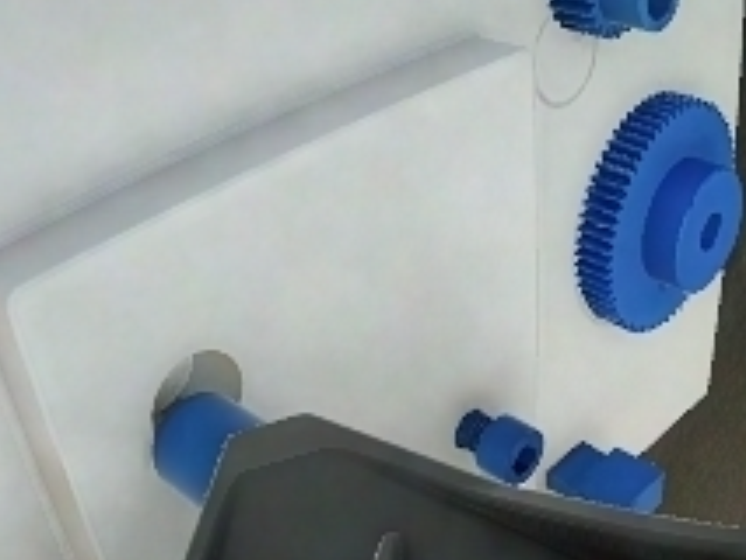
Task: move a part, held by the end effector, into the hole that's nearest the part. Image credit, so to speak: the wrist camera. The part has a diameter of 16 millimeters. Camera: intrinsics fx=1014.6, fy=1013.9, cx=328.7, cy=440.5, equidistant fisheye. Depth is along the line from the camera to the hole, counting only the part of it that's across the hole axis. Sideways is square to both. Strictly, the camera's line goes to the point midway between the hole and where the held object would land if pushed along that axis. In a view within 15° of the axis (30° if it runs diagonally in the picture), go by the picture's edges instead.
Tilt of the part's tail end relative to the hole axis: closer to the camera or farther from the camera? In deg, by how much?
10.7° closer
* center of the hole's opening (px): [199, 402]
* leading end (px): [198, 441]
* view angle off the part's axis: 35.0°
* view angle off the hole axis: 44.5°
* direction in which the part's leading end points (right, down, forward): [-0.57, -0.33, 0.75]
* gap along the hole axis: 3.7 mm
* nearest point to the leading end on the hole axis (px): [213, 412]
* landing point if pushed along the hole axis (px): [184, 431]
